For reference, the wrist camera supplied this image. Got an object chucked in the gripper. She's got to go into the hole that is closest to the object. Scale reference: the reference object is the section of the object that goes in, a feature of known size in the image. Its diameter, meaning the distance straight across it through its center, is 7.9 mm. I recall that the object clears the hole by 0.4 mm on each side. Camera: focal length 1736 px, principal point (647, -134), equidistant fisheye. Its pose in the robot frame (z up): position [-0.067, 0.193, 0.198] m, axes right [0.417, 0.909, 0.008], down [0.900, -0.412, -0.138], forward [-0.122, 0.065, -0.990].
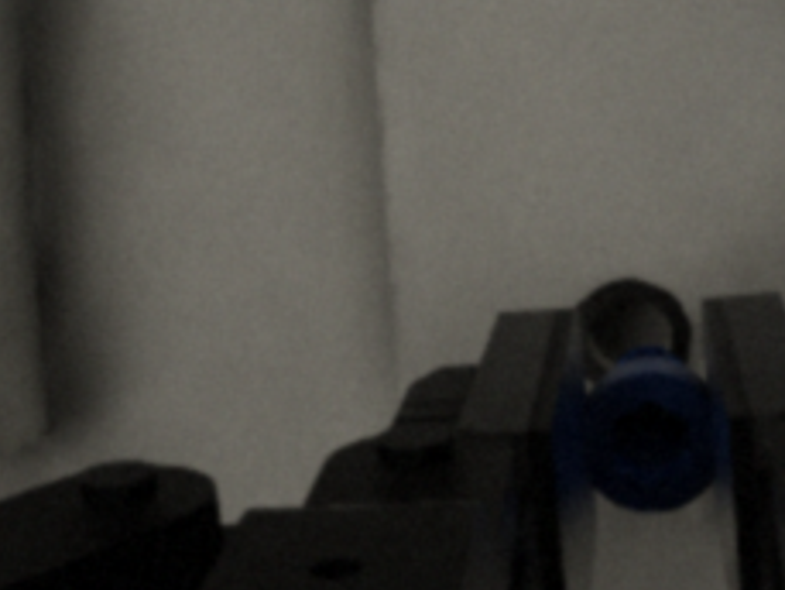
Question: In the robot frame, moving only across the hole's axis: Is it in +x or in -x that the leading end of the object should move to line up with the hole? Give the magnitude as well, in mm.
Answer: -x, 3.9 mm
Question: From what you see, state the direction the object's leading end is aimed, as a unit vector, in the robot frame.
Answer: [-0.02, 0.02, -1.00]
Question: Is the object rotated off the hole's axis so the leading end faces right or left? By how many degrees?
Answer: 0°
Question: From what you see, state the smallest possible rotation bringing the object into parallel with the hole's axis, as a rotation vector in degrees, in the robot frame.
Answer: [-1, -1, 0]
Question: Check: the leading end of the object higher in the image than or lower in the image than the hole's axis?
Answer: Lower
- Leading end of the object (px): (650, 384)
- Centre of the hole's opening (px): (630, 338)
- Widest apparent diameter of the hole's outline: 84 px
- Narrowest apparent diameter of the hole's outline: 81 px
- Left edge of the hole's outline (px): (587, 338)
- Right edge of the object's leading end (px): (690, 384)
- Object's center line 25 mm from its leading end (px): (650, 437)
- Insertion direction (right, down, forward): [-0.01, 0.14, 0.99]
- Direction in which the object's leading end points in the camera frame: [0.00, 0.12, 0.99]
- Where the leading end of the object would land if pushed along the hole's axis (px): (649, 369)
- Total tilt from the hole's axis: 1°
